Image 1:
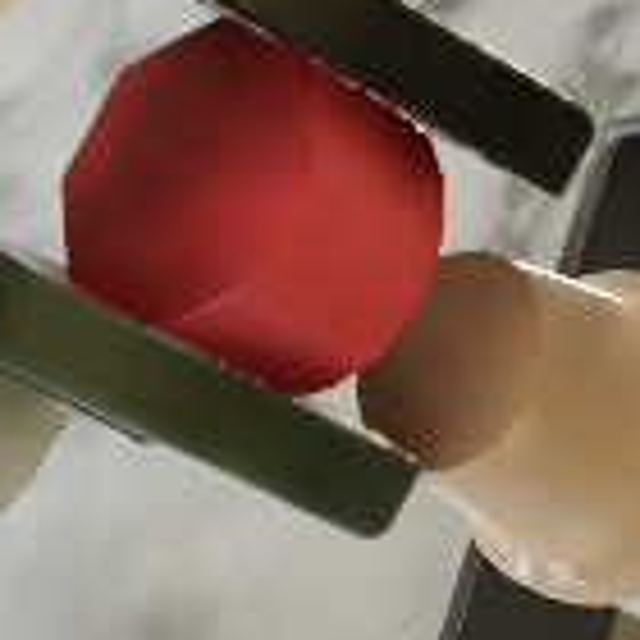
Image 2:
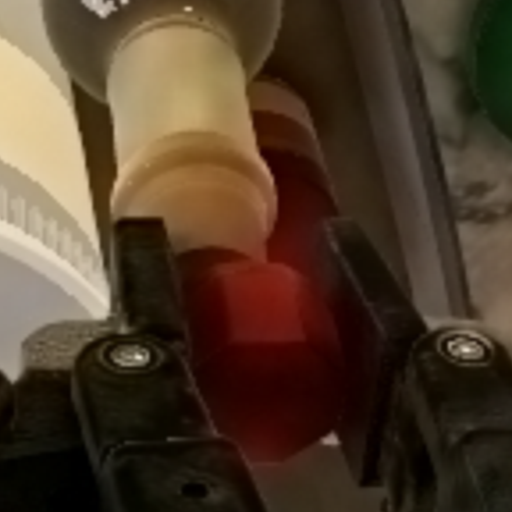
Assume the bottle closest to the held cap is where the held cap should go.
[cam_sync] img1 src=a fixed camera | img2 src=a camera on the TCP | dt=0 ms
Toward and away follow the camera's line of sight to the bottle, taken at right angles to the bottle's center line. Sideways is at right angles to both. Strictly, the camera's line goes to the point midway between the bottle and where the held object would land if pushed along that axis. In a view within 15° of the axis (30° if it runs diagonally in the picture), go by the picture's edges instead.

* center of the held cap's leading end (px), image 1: [317, 246]
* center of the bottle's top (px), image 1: [447, 360]
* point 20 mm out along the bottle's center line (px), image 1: [276, 275]
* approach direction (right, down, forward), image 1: [0.57, 0.31, 0.76]
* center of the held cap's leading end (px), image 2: [242, 327]
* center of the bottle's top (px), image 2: [206, 292]
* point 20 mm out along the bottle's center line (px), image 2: [221, 393]
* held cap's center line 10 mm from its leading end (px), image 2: [251, 380]
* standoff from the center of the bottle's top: 12.5 mm
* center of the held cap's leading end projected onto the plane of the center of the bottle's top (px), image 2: [231, 266]
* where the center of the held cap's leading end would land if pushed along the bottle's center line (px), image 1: [422, 299]
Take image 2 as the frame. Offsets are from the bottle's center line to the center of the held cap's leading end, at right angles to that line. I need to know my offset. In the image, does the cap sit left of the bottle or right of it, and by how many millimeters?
Right of it, 4.1 mm
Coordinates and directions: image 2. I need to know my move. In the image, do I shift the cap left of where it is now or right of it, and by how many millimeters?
Left of it, 4.1 mm
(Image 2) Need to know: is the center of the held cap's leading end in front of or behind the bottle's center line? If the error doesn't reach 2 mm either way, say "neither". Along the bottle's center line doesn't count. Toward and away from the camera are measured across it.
in front
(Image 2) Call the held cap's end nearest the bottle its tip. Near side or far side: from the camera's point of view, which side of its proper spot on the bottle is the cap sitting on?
Near side
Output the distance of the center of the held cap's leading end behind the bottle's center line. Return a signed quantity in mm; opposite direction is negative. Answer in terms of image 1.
5.1
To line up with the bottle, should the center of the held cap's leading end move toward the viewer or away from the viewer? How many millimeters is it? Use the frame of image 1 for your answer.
5.1 mm toward
